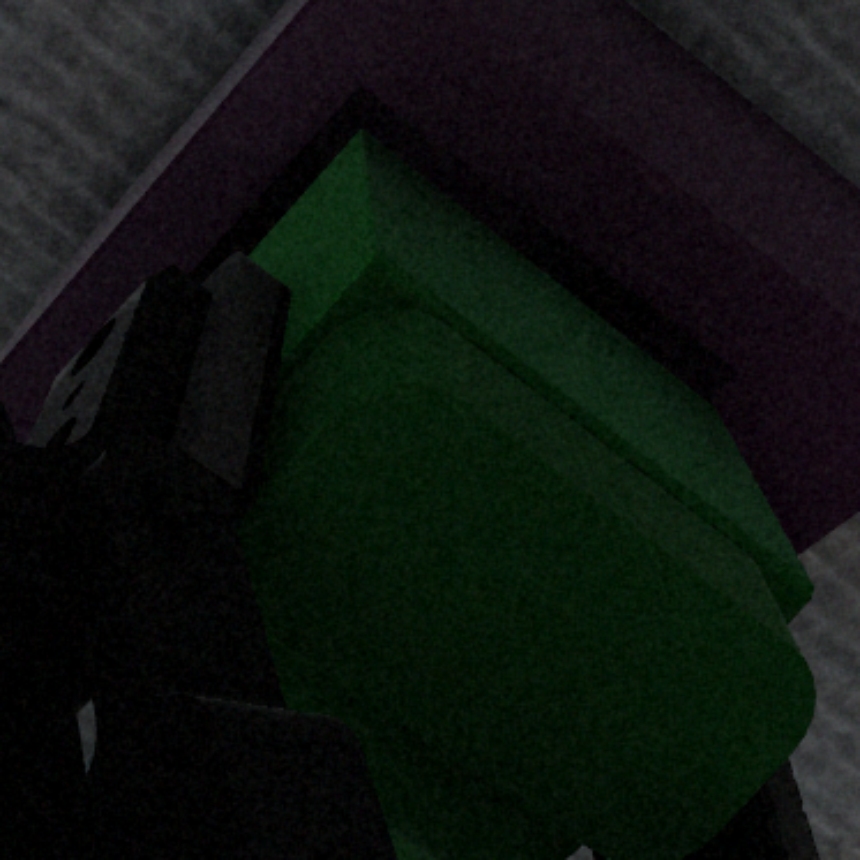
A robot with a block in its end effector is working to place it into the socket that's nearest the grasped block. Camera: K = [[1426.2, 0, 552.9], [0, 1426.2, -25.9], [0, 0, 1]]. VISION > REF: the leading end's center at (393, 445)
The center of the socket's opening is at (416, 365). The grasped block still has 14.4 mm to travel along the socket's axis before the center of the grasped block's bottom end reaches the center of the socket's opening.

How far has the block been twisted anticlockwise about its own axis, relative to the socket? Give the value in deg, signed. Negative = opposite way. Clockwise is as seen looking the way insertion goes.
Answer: -3
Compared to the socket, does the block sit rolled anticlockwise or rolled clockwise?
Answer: Clockwise
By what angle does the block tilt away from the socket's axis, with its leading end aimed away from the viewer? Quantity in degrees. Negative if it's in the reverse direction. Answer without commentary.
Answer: 18
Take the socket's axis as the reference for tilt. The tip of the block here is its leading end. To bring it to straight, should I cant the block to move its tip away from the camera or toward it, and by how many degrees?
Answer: Tip toward the camera, 18°
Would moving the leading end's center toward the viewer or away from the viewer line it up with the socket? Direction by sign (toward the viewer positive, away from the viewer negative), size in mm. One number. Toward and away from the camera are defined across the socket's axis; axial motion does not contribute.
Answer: 0.5
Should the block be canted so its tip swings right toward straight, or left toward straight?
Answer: Right
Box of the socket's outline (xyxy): [113, 84, 740, 598]
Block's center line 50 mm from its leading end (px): (424, 729)
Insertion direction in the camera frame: [0.13, -0.42, 0.90]
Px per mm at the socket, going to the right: 7.4
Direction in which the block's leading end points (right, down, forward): [-0.17, -0.20, 0.97]
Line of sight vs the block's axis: 30°
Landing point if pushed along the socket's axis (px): (417, 368)
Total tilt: 22°
